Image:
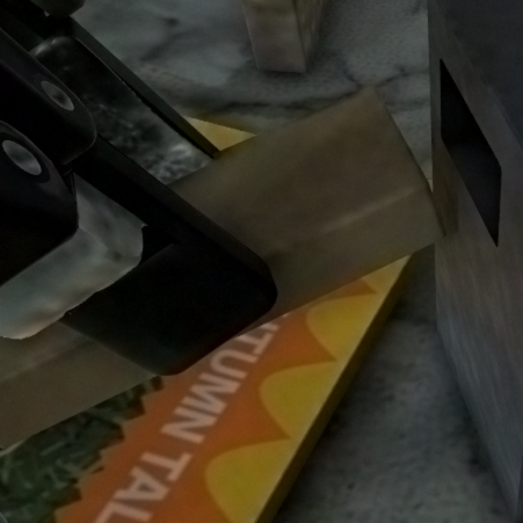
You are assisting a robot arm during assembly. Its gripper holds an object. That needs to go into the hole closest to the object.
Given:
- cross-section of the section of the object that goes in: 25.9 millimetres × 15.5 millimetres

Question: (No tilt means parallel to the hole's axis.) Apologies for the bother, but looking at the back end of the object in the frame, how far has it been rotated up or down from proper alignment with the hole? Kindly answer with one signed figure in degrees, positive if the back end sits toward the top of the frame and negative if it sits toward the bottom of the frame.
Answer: -12°

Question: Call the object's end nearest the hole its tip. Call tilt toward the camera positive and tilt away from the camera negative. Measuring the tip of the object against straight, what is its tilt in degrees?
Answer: +7°

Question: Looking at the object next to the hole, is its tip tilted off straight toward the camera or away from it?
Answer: Its tip is tilted off toward the camera.

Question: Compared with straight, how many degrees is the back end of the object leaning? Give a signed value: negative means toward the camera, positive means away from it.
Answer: +7°

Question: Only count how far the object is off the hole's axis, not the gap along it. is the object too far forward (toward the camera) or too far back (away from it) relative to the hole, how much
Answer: too far back, 20.6 mm

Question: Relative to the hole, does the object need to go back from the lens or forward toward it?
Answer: Forward toward the lens, 20.6 mm.

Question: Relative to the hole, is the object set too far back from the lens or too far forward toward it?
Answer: Too far back from the lens, 20.6 mm.
